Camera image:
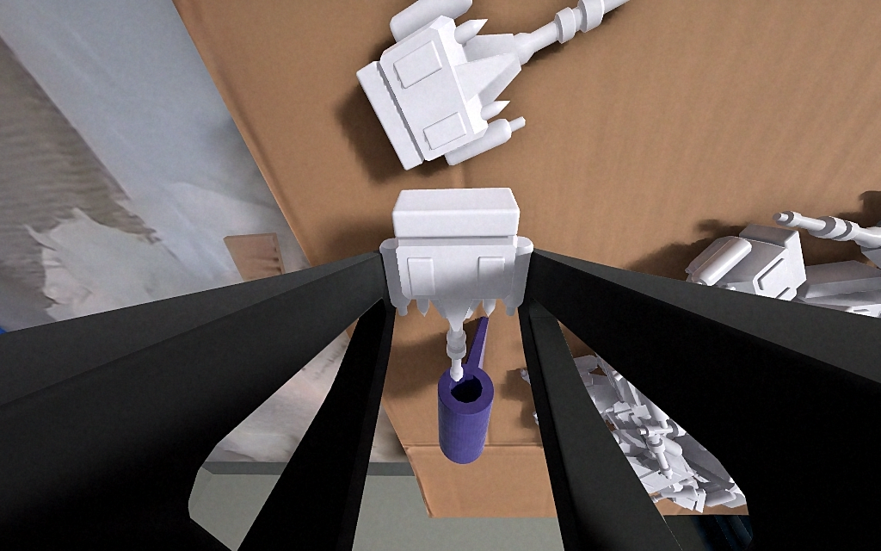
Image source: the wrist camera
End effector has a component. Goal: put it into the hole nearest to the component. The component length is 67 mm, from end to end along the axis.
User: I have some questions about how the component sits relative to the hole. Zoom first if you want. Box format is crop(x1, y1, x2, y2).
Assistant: crop(400, 300, 530, 430)
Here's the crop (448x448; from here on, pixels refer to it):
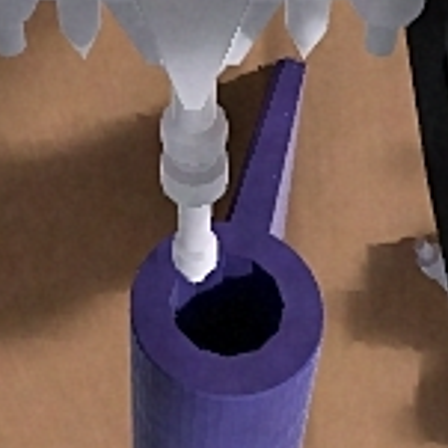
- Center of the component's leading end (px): [195, 272]
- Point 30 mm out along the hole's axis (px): [243, 101]
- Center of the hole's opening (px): [226, 302]
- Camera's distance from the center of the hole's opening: 11.1 cm
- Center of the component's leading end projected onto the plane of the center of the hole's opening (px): [194, 297]
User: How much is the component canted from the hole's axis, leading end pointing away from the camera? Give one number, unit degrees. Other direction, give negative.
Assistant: 0
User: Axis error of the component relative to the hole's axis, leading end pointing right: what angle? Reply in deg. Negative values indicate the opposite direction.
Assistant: 2
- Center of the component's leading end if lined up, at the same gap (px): [228, 277]
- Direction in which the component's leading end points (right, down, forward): [0.04, 0.80, 0.60]
